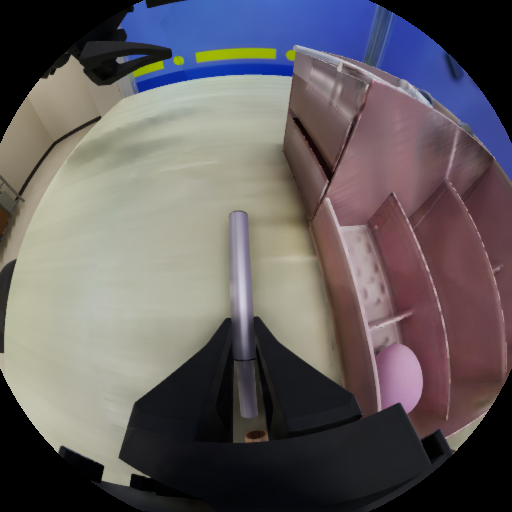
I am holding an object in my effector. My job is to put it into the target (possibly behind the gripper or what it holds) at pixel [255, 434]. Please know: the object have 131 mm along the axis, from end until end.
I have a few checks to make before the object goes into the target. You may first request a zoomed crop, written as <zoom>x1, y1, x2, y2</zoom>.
<zoom>190, 340, 300, 450</zoom>
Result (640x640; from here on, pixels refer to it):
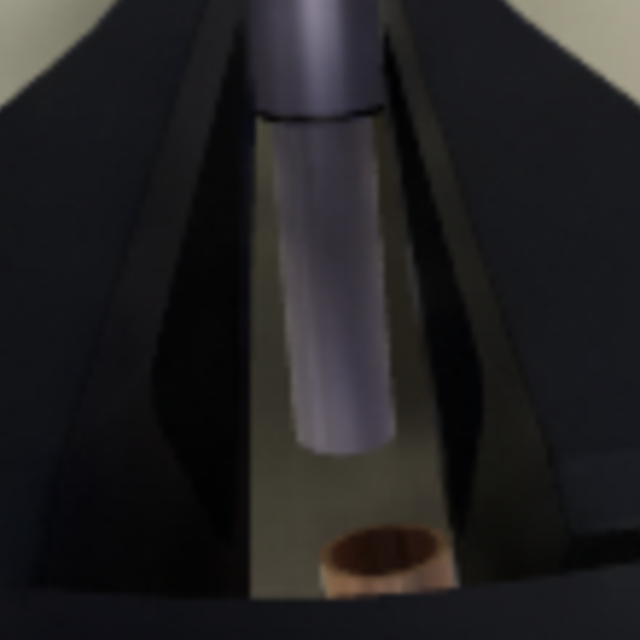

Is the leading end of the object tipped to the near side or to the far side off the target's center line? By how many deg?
far side, 4.1 degrees

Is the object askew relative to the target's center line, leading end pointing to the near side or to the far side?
far side

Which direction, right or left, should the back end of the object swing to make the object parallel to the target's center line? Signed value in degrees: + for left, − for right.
+3.8

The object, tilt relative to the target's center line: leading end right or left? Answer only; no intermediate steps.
left

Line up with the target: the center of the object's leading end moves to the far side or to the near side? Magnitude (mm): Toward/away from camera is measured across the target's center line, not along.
near side, 3.2 mm

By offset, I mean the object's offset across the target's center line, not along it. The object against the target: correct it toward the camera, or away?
toward the camera
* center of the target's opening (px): (383,550)
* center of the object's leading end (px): (345,434)
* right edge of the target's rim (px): (439,541)
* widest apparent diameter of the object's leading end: 98 px
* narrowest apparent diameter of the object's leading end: 40 px
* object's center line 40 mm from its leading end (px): (317,83)
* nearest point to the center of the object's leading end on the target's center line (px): (364,443)
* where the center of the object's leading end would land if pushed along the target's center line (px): (364,539)
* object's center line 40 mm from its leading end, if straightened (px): (290,82)
